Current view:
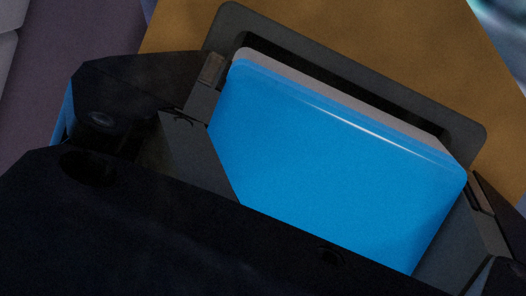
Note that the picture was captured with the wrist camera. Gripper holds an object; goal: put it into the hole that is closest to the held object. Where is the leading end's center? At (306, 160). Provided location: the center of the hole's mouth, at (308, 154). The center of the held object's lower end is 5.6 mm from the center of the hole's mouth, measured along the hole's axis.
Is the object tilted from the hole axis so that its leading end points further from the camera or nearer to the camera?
further
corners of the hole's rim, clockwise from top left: (240, 26), (456, 134), (372, 271), (176, 171)
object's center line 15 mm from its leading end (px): (309, 181)
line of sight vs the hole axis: 20 degrees
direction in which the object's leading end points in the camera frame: [0.04, -0.30, 0.95]
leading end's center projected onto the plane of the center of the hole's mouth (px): (309, 153)
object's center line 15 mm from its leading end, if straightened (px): (297, 183)
